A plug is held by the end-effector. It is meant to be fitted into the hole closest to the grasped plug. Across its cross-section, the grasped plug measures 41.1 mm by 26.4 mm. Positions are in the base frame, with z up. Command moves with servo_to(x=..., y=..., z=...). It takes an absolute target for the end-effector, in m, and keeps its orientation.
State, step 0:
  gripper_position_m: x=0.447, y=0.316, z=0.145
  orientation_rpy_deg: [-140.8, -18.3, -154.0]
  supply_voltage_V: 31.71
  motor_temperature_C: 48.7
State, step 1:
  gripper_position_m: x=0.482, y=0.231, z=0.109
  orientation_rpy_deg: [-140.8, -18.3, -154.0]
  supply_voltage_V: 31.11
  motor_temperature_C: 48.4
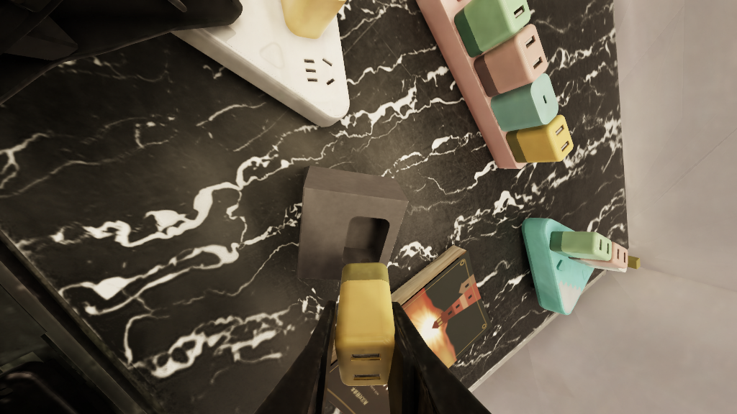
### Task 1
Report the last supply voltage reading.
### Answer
31.11 V
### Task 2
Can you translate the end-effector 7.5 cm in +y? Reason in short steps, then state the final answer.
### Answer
Now at x=0.482, y=0.231, z=0.109
Move by x=0.000, y=0.075, z=0.000
x: 0.482 + 0.000 = 0.482
y: 0.231 + 0.075 = 0.306
z: 0.109 + 0.000 = 0.109
Final answer: servo_to(x=0.482, y=0.306, z=0.109)
